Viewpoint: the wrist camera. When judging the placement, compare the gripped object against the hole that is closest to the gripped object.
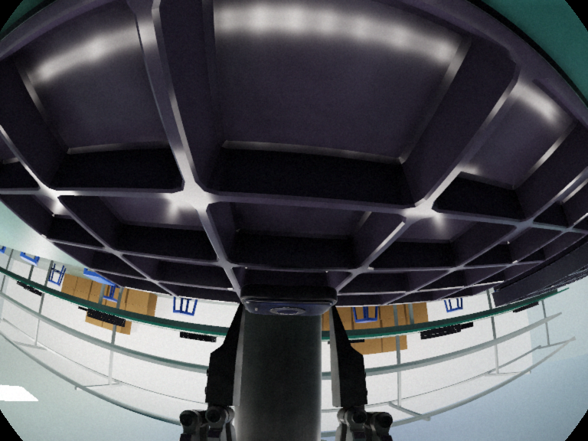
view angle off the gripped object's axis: 74 deg
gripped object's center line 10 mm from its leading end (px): [287, 310]
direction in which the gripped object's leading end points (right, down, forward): [0.00, -0.84, 0.55]
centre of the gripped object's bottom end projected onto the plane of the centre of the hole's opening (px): [288, 278]

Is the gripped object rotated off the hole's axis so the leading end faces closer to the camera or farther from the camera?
farther

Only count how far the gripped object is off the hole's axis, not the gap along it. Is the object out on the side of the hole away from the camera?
No

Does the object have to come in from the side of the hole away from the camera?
No
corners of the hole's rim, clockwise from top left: [229, 266], [355, 271], [330, 294], [240, 290]

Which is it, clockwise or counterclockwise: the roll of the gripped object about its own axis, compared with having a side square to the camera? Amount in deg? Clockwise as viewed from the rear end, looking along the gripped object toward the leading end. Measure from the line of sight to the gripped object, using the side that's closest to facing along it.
4 deg clockwise
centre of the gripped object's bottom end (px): [287, 294]
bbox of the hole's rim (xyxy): [229, 266, 355, 294]
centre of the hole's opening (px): [289, 283]
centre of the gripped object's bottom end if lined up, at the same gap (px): [288, 298]

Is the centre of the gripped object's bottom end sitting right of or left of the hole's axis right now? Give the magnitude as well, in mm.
1 mm left

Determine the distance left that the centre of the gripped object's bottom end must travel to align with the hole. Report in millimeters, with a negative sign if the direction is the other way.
-1
